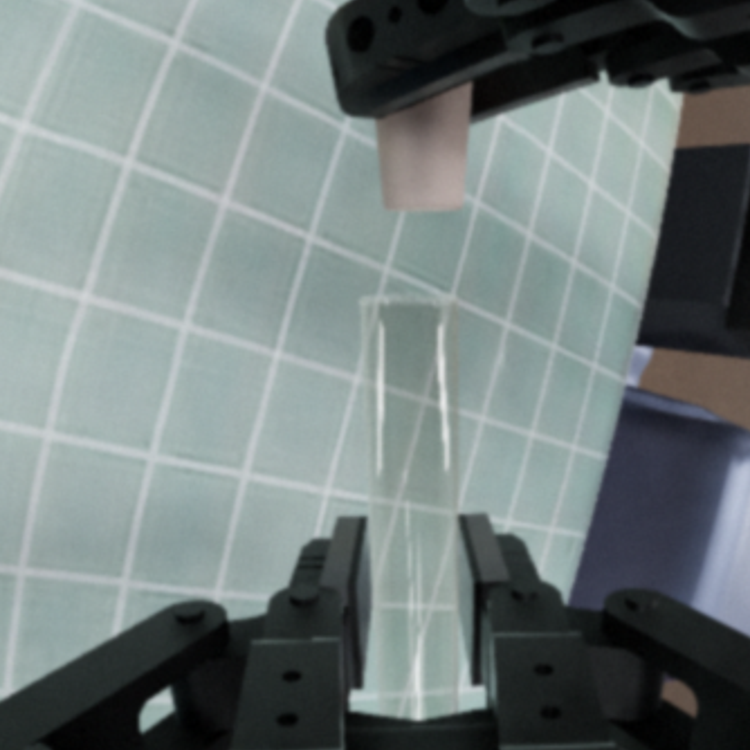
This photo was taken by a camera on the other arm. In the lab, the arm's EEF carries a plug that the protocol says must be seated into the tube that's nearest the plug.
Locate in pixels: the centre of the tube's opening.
[408, 296]

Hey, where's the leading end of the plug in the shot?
[423, 209]

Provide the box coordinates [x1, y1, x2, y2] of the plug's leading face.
[382, 206, 463, 212]

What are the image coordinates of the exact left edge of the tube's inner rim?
[365, 297]

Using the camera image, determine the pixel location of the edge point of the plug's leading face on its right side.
[463, 209]

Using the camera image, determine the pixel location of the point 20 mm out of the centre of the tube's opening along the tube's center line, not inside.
[406, 195]

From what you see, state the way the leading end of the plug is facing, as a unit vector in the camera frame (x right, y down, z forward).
[0.01, 0.97, 0.24]

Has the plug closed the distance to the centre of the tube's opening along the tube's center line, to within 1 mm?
no

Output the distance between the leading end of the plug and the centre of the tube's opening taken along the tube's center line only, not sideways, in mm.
17 mm

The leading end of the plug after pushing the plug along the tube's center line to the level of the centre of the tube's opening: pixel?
[425, 296]

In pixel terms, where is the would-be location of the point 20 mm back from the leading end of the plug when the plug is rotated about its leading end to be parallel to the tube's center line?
[421, 109]

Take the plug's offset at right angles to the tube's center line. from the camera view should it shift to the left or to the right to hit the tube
to the left
